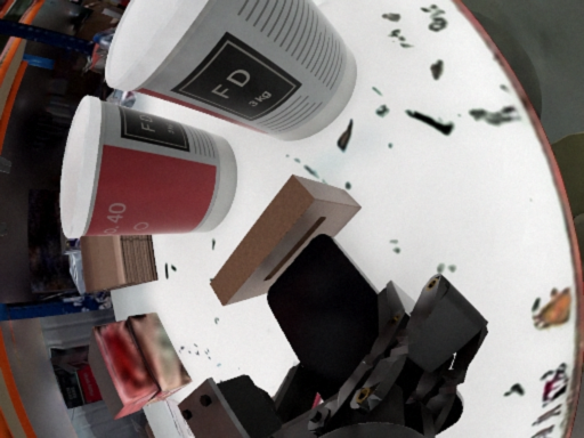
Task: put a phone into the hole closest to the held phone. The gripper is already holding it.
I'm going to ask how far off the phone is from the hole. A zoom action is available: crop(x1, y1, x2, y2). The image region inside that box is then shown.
crop(170, 160, 430, 420)
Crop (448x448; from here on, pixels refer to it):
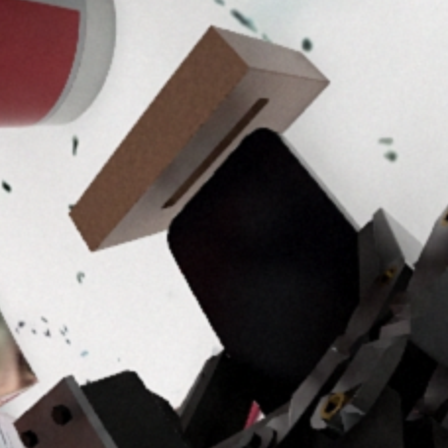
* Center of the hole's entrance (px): (212,157)

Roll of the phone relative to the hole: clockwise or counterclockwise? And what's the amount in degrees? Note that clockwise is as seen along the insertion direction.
5° clockwise
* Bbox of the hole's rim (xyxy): [159, 97, 271, 209]
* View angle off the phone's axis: 58°

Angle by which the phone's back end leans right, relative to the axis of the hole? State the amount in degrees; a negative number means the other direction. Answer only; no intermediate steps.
-4

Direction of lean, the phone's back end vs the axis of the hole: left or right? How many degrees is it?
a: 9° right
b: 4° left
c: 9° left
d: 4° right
b
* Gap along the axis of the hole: 8.9 mm
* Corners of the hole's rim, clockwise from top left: (259,97), (271,98), (173,206), (159,209)
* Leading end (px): (213,179)
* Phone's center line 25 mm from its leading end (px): (240,220)
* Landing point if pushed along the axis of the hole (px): (202,164)

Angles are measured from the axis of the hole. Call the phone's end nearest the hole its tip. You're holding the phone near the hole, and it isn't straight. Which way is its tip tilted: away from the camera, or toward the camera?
away

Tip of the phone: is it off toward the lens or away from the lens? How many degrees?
Away from the lens, 16°
